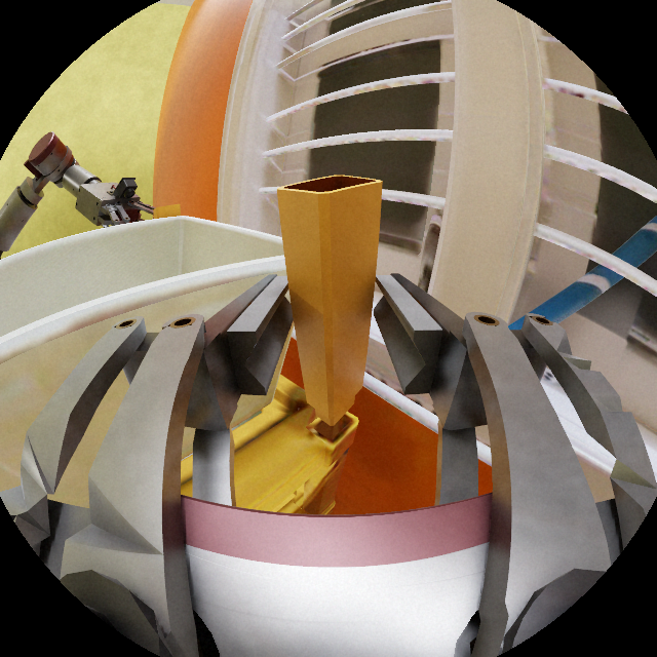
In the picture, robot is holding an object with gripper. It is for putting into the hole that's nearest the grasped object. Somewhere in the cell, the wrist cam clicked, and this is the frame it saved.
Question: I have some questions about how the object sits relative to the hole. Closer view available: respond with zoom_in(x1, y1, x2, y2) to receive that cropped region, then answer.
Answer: zoom_in(230, 290, 430, 490)
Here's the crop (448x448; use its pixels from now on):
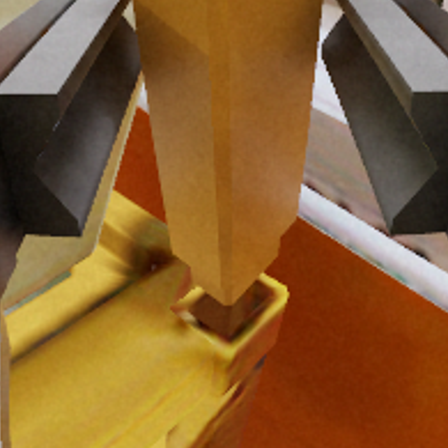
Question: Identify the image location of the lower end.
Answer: (235, 265)
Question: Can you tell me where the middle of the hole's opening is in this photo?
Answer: (230, 300)
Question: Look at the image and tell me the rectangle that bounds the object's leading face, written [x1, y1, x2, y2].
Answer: [188, 225, 281, 308]
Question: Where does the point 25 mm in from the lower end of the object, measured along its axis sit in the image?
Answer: (235, 220)
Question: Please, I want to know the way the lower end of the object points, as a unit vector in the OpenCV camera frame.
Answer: [0.02, 0.74, 0.67]
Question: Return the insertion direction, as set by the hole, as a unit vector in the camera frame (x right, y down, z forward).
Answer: [-0.10, 0.89, 0.45]
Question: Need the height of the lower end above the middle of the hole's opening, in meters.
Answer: 0.0163
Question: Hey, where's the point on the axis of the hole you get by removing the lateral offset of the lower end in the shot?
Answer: (235, 266)
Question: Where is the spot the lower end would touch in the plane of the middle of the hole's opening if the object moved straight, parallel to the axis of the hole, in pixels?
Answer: (230, 299)
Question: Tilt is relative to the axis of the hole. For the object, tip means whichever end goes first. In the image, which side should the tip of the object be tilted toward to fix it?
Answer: Left
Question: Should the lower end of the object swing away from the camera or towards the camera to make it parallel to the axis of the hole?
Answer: towards
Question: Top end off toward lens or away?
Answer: toward
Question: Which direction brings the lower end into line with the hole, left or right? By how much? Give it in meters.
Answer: 0.0000 m
